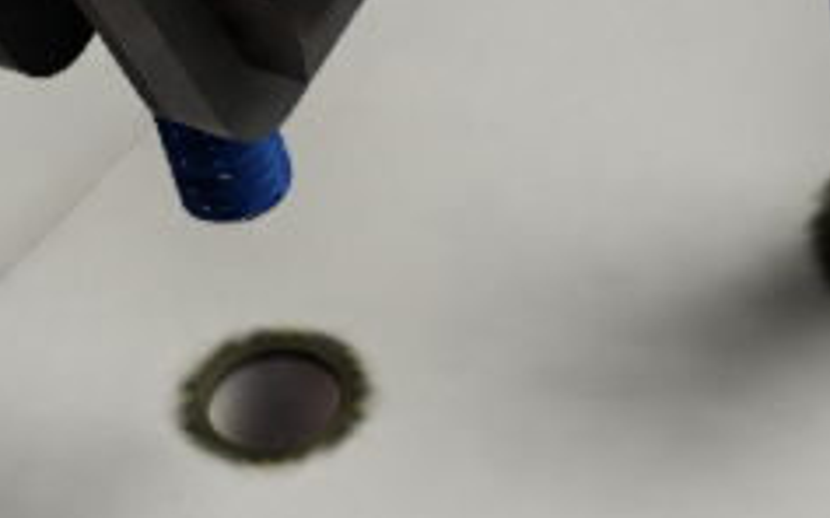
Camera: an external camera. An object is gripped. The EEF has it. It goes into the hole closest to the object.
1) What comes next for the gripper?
Tilt the object's tail end 6° to the right, pivoting on its leading end. Move the object 1.7 mm nearer to the camera. Then slide it straight in.

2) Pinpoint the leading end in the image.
(238, 188)

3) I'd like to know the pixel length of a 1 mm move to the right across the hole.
14.9

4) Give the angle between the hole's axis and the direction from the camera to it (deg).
46°

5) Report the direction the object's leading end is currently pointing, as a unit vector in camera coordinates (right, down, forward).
[0.23, 0.69, 0.68]

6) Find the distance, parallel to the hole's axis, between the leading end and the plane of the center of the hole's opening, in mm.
17.7 mm

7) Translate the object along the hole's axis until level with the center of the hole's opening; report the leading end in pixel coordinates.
(270, 379)

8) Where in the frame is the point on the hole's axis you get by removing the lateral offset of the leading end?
(241, 205)
